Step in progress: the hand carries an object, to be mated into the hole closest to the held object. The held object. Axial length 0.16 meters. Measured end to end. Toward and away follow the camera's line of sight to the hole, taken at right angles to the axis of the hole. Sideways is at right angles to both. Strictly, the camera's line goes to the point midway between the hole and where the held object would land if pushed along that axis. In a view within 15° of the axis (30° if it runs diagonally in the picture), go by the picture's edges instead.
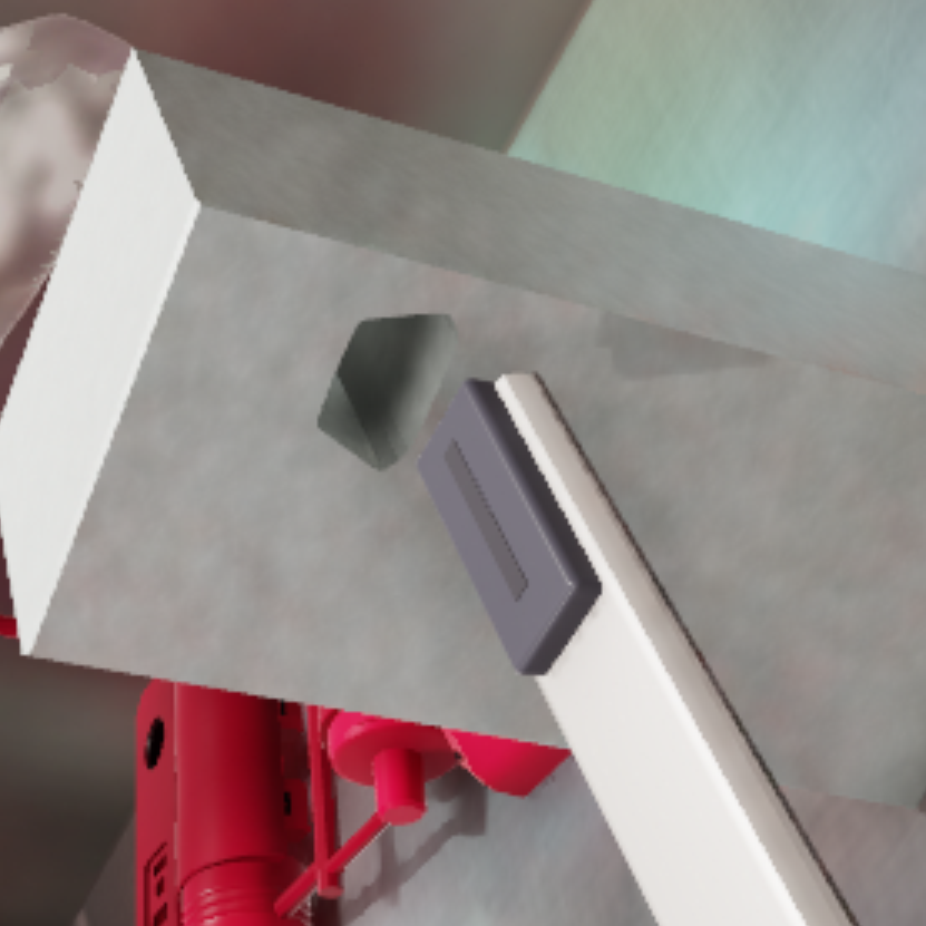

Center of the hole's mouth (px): (384, 386)
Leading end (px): (473, 426)
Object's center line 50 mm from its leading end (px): (689, 840)
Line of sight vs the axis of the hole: 33°
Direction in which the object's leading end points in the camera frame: [-0.31, -0.64, 0.70]
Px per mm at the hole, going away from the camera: 8.1
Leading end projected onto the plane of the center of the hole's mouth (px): (434, 357)
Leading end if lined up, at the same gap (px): (420, 457)
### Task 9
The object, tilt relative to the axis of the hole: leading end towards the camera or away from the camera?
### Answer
Towards
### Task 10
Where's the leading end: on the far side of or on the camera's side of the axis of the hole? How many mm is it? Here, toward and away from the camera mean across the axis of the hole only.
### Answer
Camera's side, 0.3 mm
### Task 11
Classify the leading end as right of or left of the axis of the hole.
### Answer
Right
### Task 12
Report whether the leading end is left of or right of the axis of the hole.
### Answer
Right
